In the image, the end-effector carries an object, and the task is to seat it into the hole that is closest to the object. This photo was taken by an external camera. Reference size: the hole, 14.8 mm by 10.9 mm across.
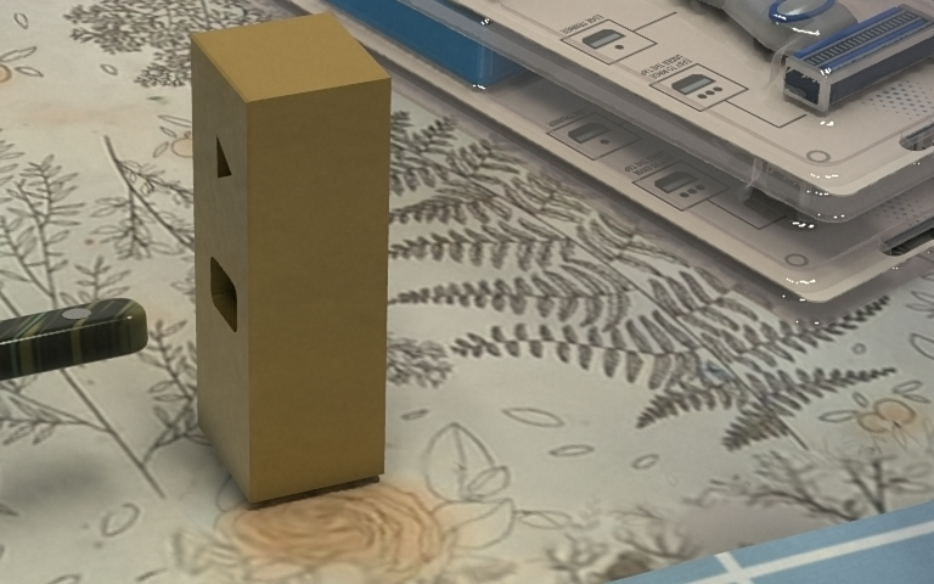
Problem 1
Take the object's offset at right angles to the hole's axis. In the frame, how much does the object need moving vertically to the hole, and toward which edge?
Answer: 2 mm, toward the top edge
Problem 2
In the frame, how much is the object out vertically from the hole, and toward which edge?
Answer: 2 mm, toward the bottom edge
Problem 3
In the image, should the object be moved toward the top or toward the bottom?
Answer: Top
